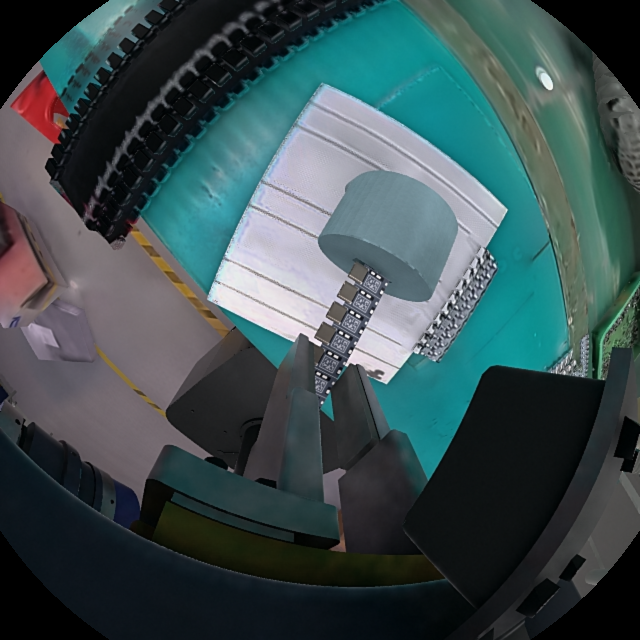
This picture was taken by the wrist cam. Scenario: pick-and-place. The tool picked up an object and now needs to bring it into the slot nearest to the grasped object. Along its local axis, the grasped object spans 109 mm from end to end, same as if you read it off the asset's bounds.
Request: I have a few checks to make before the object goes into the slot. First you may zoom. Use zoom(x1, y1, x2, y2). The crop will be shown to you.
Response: zoom(250, 220, 480, 450)
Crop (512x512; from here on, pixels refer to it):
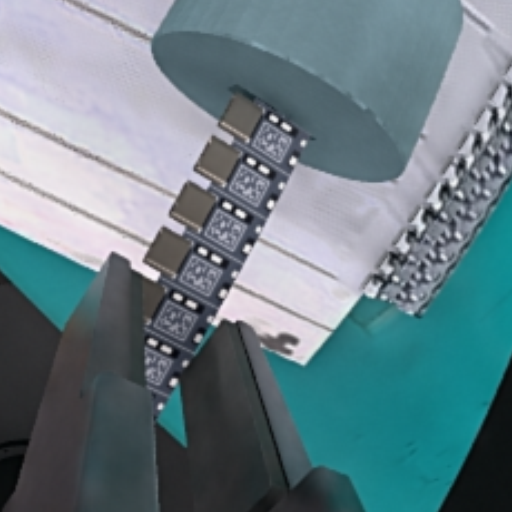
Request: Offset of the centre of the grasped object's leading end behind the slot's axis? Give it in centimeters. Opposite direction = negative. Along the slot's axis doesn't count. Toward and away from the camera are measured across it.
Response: -0.68
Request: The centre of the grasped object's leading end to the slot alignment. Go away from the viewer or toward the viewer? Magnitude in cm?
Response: Away, 0.68 cm
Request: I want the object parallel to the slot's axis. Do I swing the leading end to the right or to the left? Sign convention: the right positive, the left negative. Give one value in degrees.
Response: 0
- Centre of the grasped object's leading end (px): (275, 111)
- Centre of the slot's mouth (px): (273, 113)
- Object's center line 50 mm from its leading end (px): (168, 316)
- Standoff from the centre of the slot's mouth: 0.16 cm
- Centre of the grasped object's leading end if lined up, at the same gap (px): (270, 119)
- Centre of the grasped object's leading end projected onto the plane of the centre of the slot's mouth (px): (278, 105)
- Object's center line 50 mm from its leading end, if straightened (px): (167, 316)
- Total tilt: 1°
